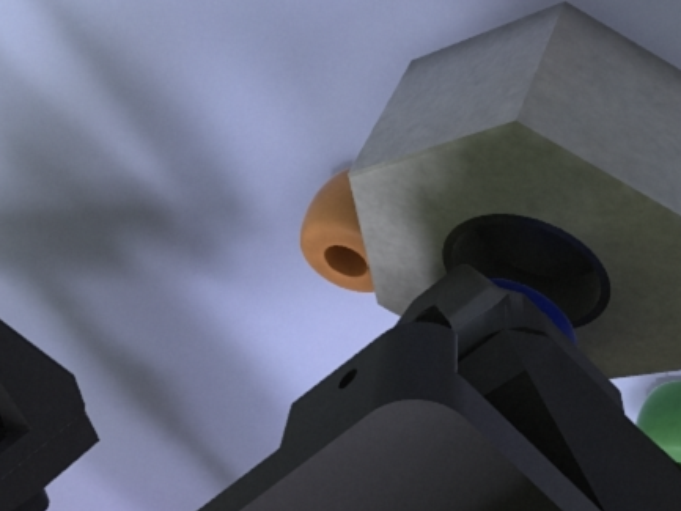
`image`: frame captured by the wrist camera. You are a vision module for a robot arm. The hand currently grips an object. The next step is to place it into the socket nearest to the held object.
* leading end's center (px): (522, 316)
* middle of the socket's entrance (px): (524, 275)
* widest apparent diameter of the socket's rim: 154 px
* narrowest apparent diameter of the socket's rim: 94 px
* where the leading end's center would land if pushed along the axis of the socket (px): (524, 308)

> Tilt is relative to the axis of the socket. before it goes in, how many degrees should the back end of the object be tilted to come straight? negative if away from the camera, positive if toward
+4°

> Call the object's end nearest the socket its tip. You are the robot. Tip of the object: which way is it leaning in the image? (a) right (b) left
a

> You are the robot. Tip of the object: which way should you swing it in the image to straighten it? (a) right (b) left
b

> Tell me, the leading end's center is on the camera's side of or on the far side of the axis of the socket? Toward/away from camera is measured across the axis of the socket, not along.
far side
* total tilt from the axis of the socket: 10°
